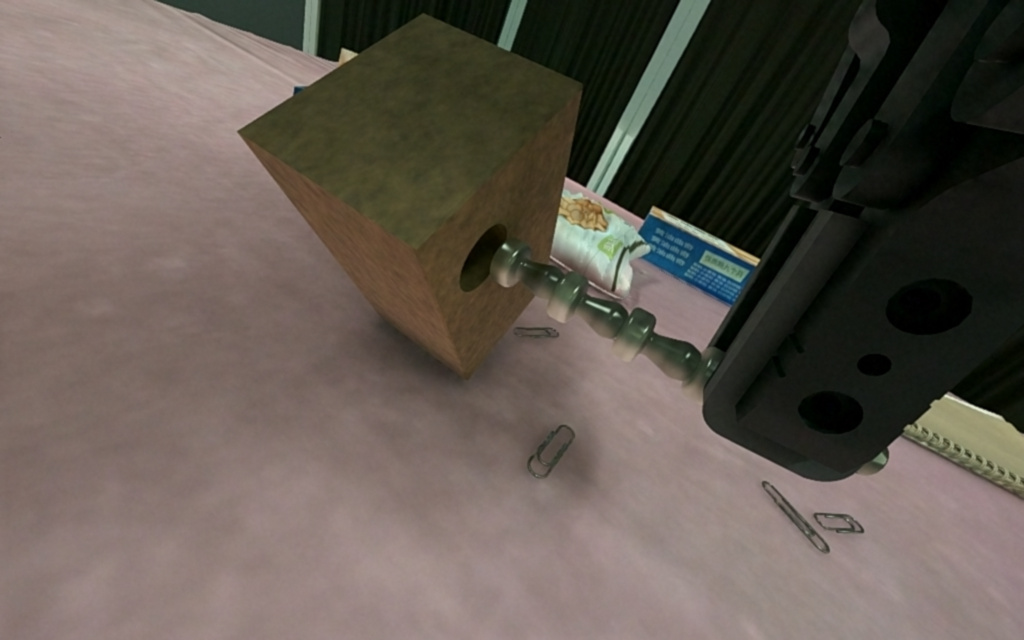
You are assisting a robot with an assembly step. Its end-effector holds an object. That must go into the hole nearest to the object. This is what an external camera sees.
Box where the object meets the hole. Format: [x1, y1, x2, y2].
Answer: [420, 180, 670, 430]
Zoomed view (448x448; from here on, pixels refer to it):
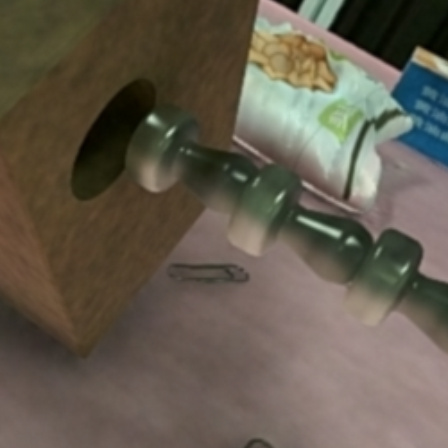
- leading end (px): (147, 139)
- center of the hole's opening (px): (115, 141)
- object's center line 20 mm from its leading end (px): (276, 209)
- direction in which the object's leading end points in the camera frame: [-0.82, -0.49, 0.28]
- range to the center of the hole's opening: 8.2 cm
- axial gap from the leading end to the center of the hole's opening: 1.8 mm
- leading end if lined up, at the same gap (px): (126, 148)
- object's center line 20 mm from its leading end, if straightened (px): (272, 217)
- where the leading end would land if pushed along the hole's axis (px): (136, 133)

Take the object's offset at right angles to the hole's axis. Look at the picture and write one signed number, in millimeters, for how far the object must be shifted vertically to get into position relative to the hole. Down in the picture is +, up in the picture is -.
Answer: +2.4 mm

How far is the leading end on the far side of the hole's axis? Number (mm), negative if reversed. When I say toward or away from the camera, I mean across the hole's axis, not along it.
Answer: 4.8

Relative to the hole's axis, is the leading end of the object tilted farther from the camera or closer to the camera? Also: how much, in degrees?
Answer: 2° farther

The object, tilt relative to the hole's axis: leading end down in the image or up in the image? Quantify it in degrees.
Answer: 3° down

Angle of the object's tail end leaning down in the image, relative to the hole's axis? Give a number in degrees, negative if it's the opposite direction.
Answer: -3
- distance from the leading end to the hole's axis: 5.4 mm
